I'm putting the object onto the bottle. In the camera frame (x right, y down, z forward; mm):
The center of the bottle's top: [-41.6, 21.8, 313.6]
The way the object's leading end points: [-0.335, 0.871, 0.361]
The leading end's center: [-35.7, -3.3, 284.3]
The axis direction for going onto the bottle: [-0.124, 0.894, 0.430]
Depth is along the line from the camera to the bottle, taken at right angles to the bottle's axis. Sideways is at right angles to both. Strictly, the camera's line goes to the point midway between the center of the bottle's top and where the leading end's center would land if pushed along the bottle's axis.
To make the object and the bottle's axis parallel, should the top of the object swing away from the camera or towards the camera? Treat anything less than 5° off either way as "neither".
neither
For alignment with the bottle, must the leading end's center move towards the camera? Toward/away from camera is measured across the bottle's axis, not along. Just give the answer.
No
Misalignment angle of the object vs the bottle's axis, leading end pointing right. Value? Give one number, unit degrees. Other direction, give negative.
-12.6
